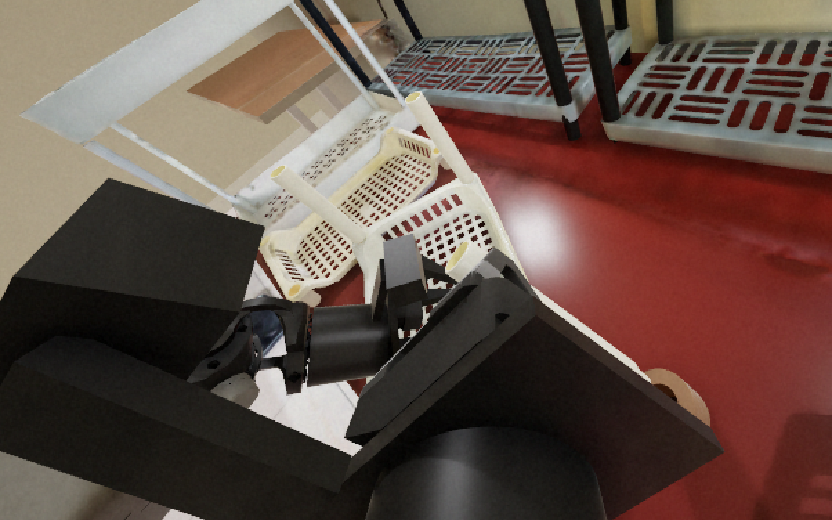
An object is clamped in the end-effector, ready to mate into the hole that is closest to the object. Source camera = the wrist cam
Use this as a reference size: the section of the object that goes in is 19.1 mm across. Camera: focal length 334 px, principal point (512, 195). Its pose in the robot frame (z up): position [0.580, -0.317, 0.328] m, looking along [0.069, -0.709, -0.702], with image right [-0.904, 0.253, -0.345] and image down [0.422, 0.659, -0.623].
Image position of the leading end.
(640, 386)
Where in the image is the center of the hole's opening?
(661, 401)
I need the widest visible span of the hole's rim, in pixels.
37 px
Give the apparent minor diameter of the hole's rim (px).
31 px
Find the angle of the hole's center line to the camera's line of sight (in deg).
20 deg
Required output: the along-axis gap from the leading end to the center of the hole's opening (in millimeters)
29 mm
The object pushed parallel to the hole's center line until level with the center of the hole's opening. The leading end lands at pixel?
(657, 398)
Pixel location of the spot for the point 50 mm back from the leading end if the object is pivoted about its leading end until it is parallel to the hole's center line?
(604, 360)
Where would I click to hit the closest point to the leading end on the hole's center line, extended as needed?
(644, 388)
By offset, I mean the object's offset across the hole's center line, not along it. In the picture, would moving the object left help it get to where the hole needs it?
No
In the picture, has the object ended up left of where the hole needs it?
Yes
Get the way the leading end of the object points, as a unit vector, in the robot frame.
[-0.39, 0.40, -0.83]
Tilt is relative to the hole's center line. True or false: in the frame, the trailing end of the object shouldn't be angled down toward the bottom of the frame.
False
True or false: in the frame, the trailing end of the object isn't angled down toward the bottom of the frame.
True
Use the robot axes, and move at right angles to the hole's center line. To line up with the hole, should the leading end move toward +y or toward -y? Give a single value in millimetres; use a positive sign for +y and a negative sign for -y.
2
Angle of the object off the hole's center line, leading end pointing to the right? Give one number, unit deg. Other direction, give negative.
13
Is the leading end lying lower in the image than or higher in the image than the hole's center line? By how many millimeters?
higher, 2 mm
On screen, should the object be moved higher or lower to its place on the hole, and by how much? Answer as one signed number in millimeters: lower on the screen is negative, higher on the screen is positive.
-2 mm
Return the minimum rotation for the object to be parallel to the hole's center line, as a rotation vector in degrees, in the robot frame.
[-15, -10, 2]
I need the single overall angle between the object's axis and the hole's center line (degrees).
18 deg
